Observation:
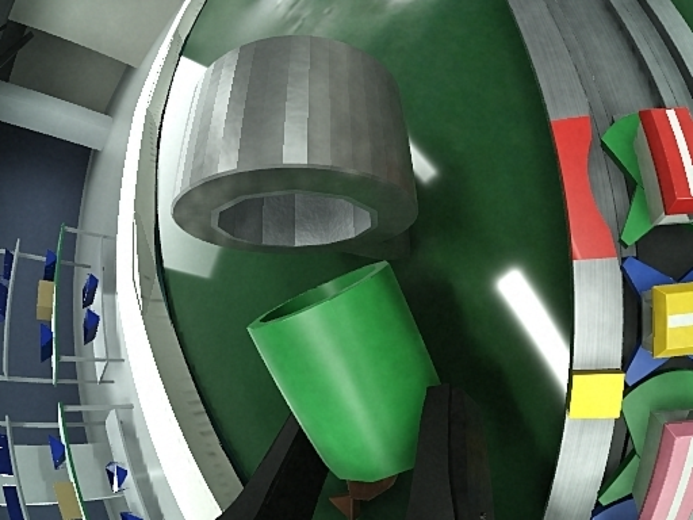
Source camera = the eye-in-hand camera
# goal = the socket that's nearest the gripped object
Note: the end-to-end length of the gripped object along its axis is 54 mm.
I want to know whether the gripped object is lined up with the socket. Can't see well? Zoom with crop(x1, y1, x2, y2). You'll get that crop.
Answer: crop(60, 90, 480, 510)
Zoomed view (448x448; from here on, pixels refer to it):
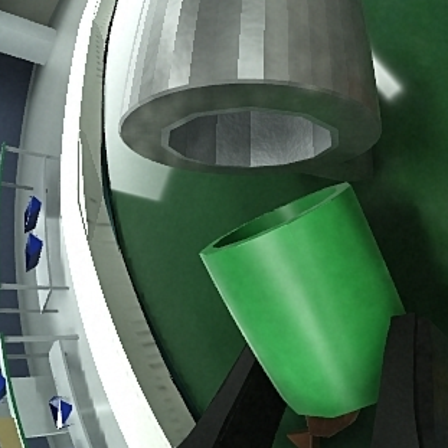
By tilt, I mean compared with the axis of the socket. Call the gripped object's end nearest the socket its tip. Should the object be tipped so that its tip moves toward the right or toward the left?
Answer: Its tip should move toward the right.
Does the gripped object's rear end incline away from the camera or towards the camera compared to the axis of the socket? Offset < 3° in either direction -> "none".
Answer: away
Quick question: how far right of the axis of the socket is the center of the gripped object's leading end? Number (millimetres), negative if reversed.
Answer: 7
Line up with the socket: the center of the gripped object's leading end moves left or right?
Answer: left
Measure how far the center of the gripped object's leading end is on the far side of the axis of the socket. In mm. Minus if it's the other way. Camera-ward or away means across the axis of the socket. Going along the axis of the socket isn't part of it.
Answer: 2
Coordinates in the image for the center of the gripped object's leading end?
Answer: (274, 217)
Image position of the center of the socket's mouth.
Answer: (249, 145)
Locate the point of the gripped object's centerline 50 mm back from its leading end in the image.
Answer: (343, 356)
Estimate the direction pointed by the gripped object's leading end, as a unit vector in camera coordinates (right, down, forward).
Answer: [-0.42, -0.91, -0.05]
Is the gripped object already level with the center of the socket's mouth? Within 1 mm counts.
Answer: no
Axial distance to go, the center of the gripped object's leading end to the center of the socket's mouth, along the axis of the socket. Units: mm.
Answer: 21 mm
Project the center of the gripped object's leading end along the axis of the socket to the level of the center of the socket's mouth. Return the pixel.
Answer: (272, 146)
